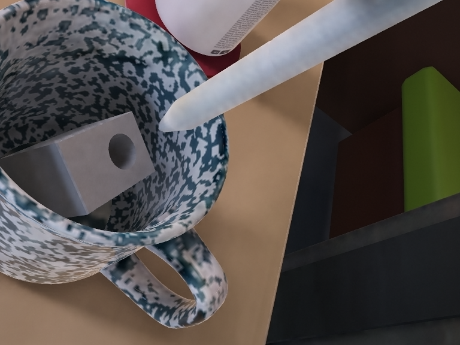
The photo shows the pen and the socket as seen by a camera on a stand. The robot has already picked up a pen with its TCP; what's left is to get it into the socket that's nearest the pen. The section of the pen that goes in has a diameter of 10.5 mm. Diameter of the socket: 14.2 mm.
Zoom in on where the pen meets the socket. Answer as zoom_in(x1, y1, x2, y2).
zoom_in(0, 0, 280, 280)
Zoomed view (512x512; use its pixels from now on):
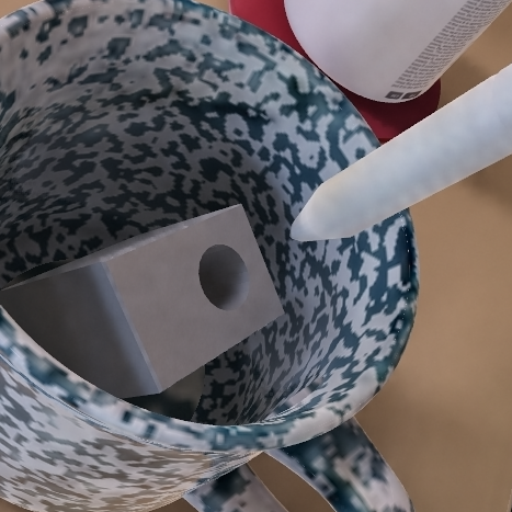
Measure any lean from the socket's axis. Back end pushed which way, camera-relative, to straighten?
Away from the camera.
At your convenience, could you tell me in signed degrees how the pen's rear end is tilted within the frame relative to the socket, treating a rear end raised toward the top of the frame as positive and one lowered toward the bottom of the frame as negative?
+8°
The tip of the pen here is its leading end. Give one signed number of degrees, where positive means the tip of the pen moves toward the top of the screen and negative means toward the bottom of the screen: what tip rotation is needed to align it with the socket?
8
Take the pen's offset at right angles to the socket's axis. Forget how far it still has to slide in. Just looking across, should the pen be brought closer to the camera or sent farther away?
farther away
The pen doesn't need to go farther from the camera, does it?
Yes, it does.
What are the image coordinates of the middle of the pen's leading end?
(292, 235)
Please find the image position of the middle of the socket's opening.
(224, 277)
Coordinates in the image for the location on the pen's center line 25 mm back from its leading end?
(369, 191)
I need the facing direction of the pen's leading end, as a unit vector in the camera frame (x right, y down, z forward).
[-0.63, 0.22, 0.74]
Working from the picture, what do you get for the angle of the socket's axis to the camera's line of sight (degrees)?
45°
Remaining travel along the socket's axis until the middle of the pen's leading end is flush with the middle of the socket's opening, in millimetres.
24.3 mm
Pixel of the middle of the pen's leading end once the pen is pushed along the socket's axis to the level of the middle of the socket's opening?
(204, 258)
